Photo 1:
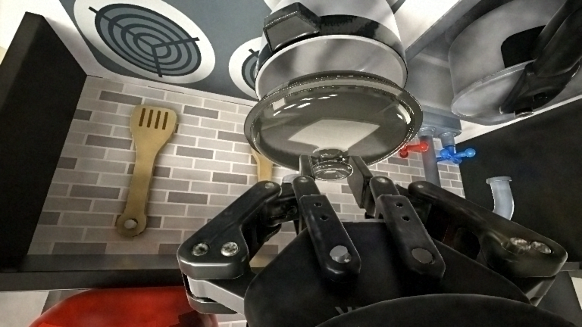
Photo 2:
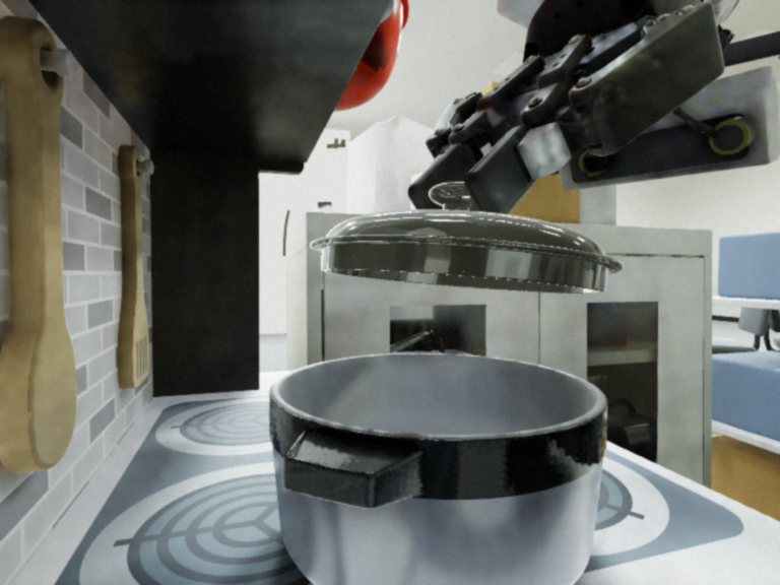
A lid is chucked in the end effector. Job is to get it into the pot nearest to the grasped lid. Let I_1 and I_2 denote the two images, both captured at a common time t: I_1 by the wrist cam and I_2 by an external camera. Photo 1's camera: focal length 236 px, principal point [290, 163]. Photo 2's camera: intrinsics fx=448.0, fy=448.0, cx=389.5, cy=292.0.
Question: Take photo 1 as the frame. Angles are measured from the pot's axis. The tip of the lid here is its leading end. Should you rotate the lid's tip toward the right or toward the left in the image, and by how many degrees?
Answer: Toward the right, 1.6°

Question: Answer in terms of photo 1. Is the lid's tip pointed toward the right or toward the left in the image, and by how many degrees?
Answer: Toward the left, 1.6°

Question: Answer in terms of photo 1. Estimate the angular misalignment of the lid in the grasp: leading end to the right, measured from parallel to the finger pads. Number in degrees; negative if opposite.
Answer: 0.5

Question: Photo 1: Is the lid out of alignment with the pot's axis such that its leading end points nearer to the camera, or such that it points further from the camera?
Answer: further

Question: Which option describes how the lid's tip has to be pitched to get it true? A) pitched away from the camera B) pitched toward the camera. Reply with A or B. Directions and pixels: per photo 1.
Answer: B

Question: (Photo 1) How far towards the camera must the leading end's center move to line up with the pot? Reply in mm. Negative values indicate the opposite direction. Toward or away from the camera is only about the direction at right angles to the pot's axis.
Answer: -16.0

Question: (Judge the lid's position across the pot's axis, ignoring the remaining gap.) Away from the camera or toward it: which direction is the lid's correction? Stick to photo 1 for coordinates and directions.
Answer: Away from the camera.
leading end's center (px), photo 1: [328, 125]
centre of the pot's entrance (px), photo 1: [327, 93]
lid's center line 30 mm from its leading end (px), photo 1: [330, 162]
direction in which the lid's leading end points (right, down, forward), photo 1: [0.01, -0.92, 0.39]
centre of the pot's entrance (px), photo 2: [432, 380]
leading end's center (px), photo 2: [456, 283]
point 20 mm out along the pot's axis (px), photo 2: [432, 330]
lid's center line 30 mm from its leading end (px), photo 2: [462, 211]
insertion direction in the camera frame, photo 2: [0.00, 1.00, 0.04]
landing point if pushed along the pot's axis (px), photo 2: [455, 373]
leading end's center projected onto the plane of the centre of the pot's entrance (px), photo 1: [326, 82]

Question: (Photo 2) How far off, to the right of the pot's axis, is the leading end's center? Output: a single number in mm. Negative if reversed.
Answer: 9.4

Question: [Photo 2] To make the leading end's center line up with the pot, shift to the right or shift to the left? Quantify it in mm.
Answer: left, 9.4 mm
